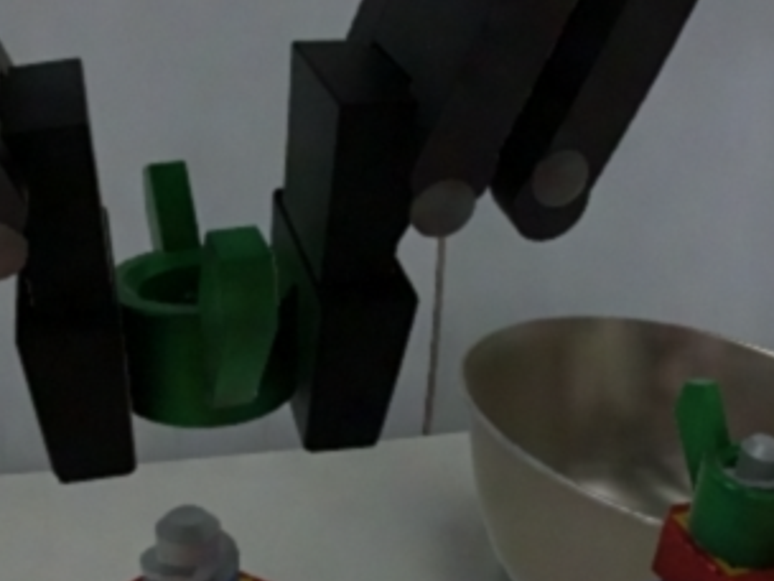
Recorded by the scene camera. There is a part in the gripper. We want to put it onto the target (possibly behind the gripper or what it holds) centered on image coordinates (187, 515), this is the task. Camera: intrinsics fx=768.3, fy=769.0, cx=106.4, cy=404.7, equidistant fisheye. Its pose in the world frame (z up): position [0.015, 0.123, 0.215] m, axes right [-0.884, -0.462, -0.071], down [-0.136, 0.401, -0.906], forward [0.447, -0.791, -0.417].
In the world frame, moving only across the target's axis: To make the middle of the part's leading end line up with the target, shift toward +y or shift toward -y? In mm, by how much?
+y, 0.4 mm
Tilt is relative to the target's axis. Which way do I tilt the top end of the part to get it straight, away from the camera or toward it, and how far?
Away from the camera, 5 degrees
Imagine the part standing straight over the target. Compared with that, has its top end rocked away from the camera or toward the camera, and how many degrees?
Toward the camera, 5 degrees.
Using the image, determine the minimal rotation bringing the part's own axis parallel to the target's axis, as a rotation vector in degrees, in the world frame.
[6, 0, 0]
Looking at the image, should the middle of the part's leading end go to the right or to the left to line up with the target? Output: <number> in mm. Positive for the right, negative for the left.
-2.1
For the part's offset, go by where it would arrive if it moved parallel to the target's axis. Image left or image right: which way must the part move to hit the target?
Image left
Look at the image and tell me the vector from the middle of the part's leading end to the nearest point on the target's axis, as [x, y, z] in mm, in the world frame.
[2.1, 0.4, 0.0]
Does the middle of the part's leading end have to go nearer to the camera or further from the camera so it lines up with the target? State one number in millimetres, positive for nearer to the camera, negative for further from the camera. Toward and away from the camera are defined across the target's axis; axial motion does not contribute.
-0.4
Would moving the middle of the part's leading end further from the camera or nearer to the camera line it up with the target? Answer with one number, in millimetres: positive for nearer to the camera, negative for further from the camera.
-0.4
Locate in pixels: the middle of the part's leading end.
(206, 382)
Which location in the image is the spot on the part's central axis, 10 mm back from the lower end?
(200, 284)
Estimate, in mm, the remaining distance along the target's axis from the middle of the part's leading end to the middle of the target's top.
15.3 mm
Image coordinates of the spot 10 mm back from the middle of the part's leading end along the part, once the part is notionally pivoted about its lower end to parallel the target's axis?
(203, 281)
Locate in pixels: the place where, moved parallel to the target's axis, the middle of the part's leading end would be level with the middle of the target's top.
(208, 516)
